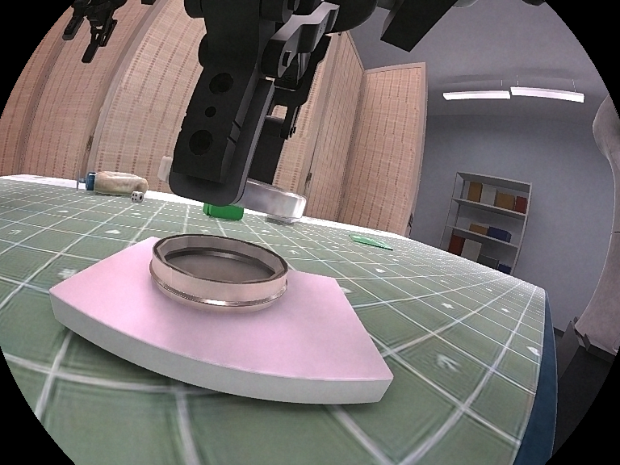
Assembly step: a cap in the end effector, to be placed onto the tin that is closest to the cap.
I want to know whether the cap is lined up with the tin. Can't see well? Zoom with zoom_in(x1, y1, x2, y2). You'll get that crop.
zoom_in(130, 140, 390, 400)
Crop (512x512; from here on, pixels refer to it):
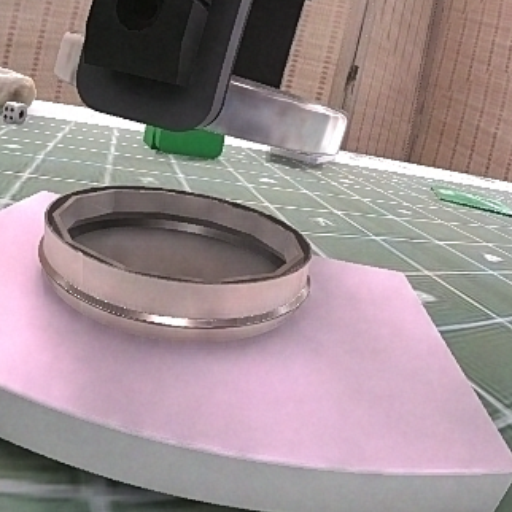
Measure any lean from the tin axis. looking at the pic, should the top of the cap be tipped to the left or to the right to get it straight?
left
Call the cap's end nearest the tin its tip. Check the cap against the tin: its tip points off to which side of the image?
Left
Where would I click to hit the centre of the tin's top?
(179, 223)
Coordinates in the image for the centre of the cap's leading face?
(197, 107)
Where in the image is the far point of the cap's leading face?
(200, 97)
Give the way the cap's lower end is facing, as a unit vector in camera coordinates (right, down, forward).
[-0.32, 0.94, 0.14]
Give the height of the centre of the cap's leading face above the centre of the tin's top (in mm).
27.1 mm
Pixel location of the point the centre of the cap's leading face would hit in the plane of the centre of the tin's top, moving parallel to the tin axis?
(178, 222)
